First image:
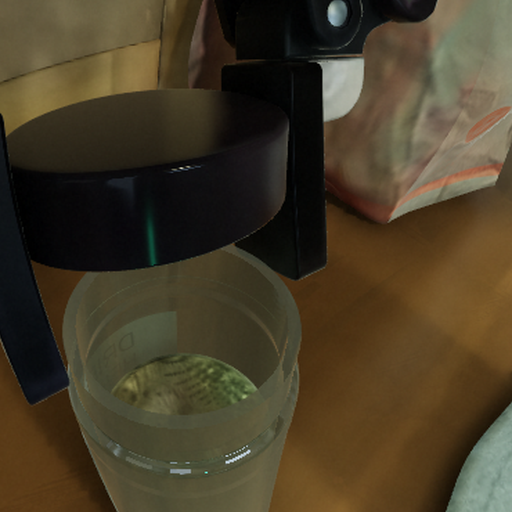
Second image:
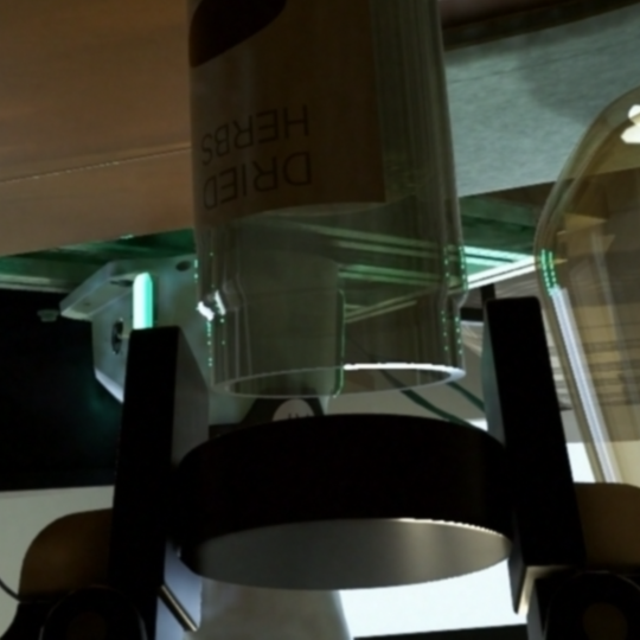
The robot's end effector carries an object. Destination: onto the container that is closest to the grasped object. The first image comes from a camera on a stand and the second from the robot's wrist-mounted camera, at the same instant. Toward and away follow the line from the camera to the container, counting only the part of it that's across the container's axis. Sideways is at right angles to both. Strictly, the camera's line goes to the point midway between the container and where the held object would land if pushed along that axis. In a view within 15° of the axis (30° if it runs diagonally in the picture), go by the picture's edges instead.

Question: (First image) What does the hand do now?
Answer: Swing the object's back end 6 degrees right and 14 degrees towards the camera, pivoting on its leading end. Move the object 5.8 mm right and 12.9 mm towards the camera. Then slide it straight on.
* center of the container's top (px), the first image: (181, 317)
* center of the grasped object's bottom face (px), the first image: (145, 196)
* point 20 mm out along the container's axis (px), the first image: (185, 212)
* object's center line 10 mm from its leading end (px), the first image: (141, 132)
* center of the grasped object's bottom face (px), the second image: (341, 468)
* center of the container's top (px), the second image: (337, 383)
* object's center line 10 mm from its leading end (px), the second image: (346, 543)
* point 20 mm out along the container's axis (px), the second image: (346, 518)
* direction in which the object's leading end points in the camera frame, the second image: [-0.02, -0.88, 0.48]
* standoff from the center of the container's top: 13.1 mm
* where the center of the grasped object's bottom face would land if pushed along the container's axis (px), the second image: (335, 371)
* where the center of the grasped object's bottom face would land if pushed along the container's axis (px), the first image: (146, 260)
